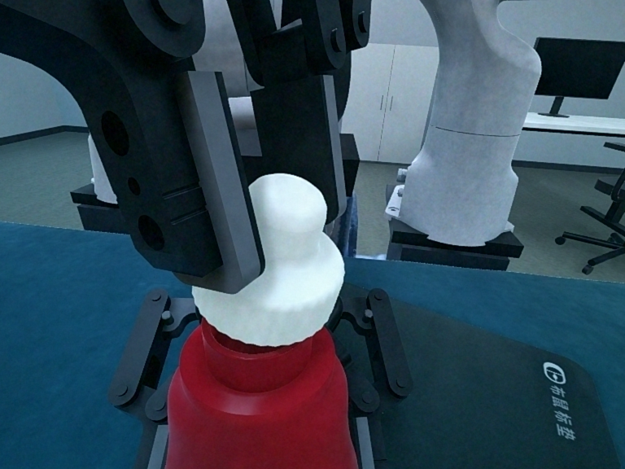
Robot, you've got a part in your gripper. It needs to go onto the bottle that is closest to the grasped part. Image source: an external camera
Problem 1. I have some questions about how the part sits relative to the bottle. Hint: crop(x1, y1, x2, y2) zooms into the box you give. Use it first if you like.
crop(120, 120, 400, 400)
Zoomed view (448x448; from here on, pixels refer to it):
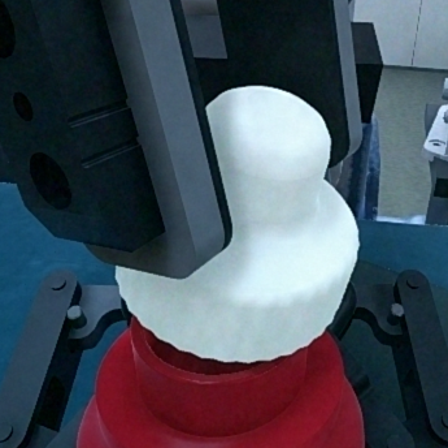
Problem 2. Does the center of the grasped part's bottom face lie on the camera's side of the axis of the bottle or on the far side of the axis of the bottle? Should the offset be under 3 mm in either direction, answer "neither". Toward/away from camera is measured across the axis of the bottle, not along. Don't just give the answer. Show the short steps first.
Leading end at (233, 266), bottle at (222, 312)
Gap along the axis ≈ 6.2 mm
Pushed straight on, it lands at (234, 294)
Its miss has a component of 17.3 px away from the camera
Scale that way ≈ 3.85 px/mm
Offset = 17.3 / 3.85 = 4.5 mm
So: Far side
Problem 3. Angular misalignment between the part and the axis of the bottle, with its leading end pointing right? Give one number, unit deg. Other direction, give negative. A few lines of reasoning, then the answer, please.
Leading end at (233, 266)
30 mm back along its center line: (270, 116)
If it were straight, that would be at (230, 100)
The difference has a component of 38.3 px right
At about 7.0 px/mm, that's 38.3 / 7.0 = 5.5 mm
Its rear end leans asin(5.5 / 30) = 11° that way, so its leading end points left
So: -11
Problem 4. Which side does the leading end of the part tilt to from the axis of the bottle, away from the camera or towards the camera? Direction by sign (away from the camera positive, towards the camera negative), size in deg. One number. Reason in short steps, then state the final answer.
If it were straight, the part would be seen about 53° from end-on
It's seen about 45° from end-on
Its rear end leans 53 - 45 = 8° towards the camera, so its leading end points away from the camera
So: 8
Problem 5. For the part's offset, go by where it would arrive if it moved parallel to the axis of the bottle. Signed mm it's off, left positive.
-2.1 mm
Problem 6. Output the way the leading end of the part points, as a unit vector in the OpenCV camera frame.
[-0.26, 0.79, 0.55]
